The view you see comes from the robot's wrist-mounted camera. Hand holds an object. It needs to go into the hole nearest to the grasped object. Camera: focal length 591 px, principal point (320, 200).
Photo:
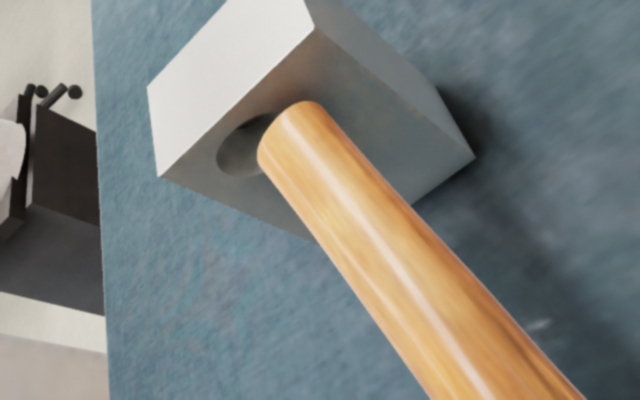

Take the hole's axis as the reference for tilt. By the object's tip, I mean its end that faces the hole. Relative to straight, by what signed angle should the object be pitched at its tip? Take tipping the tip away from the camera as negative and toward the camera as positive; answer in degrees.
+6°

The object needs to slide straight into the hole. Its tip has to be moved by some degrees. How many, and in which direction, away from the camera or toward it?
6 degrees, toward the camera.

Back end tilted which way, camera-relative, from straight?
Toward the camera.

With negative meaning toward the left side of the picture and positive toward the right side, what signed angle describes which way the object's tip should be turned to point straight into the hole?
+15°

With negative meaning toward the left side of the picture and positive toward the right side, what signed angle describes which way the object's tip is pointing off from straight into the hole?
-15°

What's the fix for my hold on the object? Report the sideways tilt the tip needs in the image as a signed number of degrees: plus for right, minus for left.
15°

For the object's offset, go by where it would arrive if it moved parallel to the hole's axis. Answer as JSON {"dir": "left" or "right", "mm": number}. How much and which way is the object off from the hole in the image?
{"dir": "right", "mm": 11.1}

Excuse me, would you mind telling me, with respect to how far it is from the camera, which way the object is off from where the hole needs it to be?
Too near the camera
